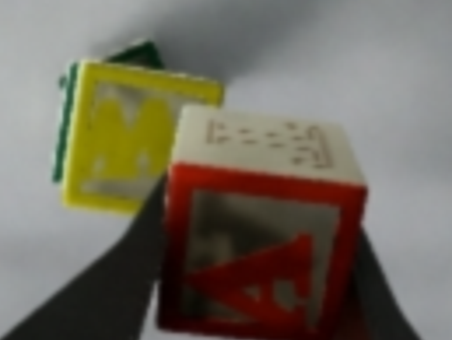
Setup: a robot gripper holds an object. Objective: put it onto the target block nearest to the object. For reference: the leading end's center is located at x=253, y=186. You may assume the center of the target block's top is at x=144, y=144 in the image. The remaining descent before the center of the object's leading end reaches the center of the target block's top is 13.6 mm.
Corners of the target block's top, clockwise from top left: x=82, y=59, x=227, y=83, x=203, y=225, x=60, y=207
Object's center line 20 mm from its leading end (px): x=256, y=233
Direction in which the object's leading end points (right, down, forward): [-0.05, -0.36, 0.93]
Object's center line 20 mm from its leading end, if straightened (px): x=283, y=208
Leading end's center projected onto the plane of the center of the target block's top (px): x=237, y=174

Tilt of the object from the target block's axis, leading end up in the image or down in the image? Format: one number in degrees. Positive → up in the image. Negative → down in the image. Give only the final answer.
+12

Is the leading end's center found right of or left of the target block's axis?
Right

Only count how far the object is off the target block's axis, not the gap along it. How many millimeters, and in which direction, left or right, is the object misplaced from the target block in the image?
19.4 mm, right

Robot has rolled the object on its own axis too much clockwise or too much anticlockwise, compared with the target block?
anticlockwise

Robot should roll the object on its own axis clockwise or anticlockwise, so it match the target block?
clockwise

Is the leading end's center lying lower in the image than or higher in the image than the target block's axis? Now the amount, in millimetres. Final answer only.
7.0 mm lower

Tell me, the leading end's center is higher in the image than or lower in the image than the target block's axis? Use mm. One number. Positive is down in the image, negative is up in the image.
+7.0

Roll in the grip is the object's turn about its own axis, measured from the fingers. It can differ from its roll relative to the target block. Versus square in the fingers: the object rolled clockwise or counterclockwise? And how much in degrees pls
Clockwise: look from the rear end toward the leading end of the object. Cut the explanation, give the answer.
9° counterclockwise
